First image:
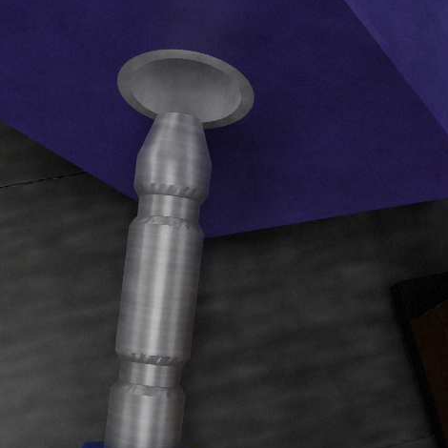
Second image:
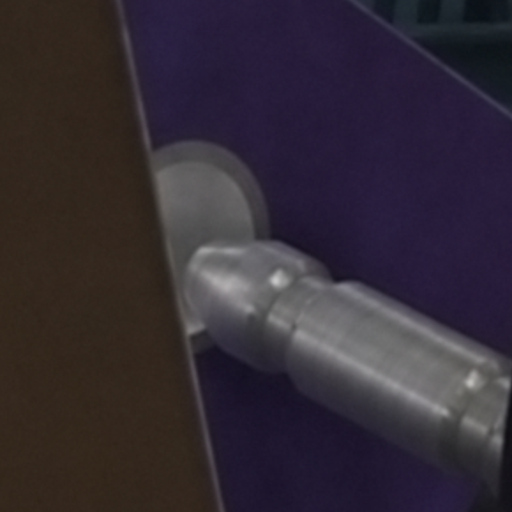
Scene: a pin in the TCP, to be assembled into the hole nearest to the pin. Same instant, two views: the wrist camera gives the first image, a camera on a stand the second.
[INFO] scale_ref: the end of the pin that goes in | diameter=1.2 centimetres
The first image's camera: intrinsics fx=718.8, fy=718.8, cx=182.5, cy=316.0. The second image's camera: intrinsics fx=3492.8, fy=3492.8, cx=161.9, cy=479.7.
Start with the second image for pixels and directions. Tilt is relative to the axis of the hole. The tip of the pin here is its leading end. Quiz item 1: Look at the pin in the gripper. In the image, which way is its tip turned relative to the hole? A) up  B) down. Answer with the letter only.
A
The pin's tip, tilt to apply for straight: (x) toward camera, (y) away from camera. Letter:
y
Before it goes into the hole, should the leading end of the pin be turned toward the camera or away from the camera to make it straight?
away
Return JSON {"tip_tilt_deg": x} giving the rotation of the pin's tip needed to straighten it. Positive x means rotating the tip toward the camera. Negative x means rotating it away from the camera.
{"tip_tilt_deg": -10}
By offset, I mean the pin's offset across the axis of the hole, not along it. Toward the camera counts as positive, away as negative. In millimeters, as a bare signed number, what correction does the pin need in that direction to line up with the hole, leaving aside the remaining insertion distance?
0.7
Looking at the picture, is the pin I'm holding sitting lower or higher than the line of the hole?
lower
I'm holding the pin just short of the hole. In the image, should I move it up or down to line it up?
up
